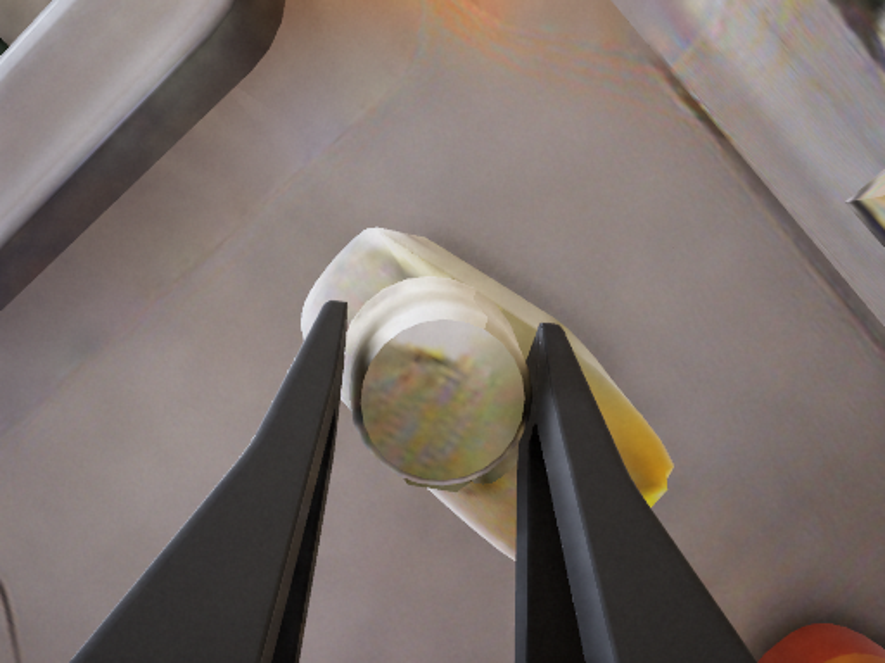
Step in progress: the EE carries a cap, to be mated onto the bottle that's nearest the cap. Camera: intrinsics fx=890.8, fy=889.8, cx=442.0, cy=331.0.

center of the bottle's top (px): [440, 430]
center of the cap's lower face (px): [429, 364]
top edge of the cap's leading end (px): [429, 276]
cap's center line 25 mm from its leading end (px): [442, 398]
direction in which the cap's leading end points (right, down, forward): [-0.09, -0.15, 0.98]
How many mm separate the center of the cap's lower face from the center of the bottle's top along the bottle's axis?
Can't tell exactly when looking along the axis: about 14 to 32 mm. A look from the side would help.
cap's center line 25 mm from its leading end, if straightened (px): [411, 386]
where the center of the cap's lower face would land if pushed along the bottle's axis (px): [439, 352]
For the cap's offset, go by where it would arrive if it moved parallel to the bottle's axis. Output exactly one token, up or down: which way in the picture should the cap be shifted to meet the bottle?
down
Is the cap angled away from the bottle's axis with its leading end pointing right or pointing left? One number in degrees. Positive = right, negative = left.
-10
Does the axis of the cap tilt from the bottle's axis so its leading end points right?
no
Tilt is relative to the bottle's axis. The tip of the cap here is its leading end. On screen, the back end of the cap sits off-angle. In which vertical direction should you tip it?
Up
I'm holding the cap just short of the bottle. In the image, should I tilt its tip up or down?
Down
